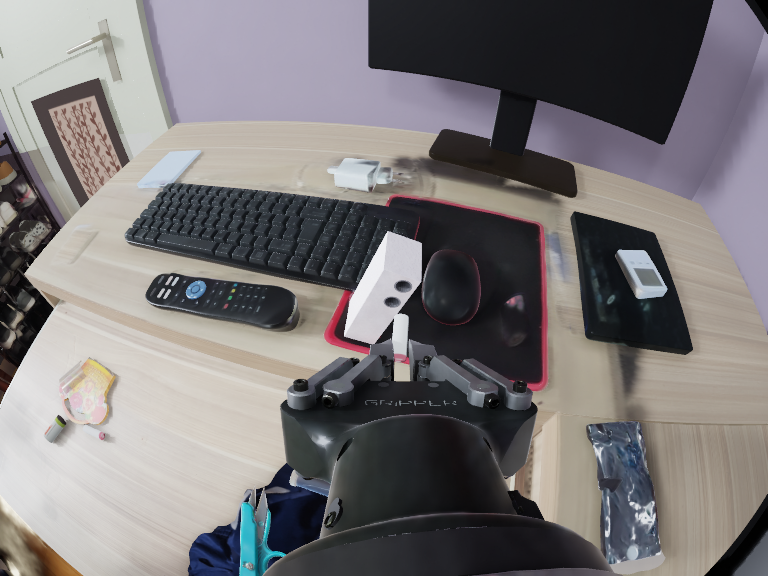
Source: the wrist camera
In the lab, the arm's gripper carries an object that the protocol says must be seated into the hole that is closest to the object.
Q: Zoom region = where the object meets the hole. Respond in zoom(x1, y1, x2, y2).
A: zoom(340, 250, 460, 370)
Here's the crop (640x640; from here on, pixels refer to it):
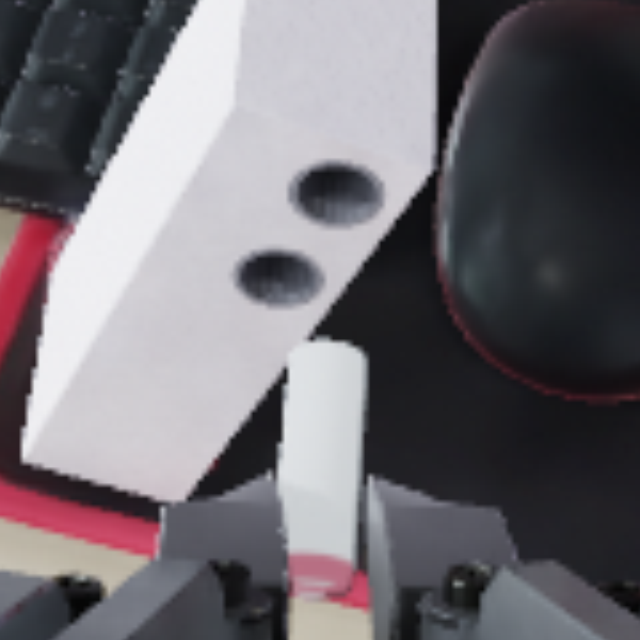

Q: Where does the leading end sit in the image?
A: (328, 351)

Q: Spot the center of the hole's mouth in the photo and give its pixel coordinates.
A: (336, 195)

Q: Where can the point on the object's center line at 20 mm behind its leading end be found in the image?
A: (317, 493)

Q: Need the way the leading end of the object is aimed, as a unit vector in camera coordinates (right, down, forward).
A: [0.09, -0.83, 0.55]

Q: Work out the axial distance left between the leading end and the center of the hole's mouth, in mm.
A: 26

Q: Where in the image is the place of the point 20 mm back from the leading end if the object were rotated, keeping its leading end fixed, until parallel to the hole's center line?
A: (320, 485)

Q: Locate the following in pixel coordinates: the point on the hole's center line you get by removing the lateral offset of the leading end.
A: (327, 350)

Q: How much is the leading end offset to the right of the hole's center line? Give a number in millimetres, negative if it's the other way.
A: 0

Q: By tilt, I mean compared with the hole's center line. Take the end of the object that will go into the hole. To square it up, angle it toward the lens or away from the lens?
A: Away from the lens
